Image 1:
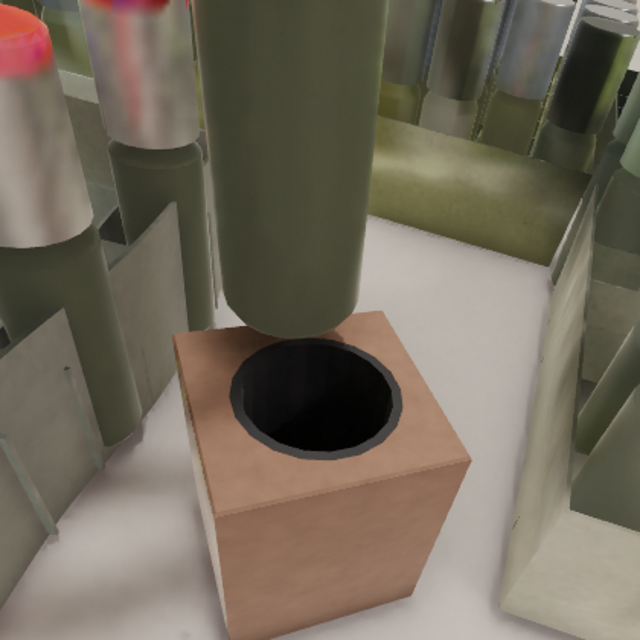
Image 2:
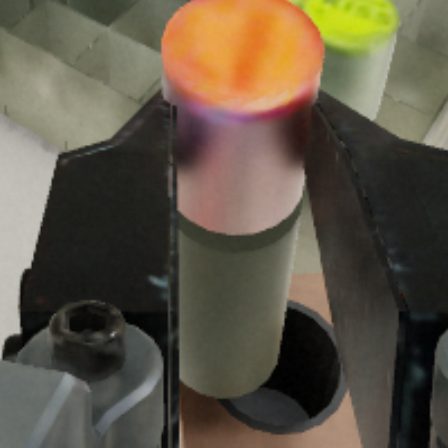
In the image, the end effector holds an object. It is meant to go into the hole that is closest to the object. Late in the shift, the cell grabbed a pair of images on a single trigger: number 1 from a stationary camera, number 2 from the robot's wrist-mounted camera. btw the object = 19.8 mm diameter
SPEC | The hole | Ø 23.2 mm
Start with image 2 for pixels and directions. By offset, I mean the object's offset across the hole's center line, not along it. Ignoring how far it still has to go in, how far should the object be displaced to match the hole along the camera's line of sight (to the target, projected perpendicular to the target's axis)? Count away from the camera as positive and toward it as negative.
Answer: +4.3 mm

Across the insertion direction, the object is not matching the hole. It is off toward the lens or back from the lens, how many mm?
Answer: Toward the lens, 4.3 mm.
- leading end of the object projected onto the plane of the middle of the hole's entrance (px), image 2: [218, 373]
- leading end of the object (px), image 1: [292, 302]
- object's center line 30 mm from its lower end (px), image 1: [291, 75]
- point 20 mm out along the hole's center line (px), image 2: [287, 303]
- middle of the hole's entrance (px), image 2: [276, 362]
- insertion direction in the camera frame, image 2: [-0.01, 0.74, 0.67]
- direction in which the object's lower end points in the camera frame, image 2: [0.01, 0.72, 0.69]
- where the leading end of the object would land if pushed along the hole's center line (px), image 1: [290, 349]

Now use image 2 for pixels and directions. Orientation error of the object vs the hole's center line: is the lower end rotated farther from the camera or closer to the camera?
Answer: farther
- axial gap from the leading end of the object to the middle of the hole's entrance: 9.2 mm
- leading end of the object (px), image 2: [221, 347]
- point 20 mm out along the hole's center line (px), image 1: [329, 281]
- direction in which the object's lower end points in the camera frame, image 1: [-0.10, 0.66, 0.74]
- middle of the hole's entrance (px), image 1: [318, 393]
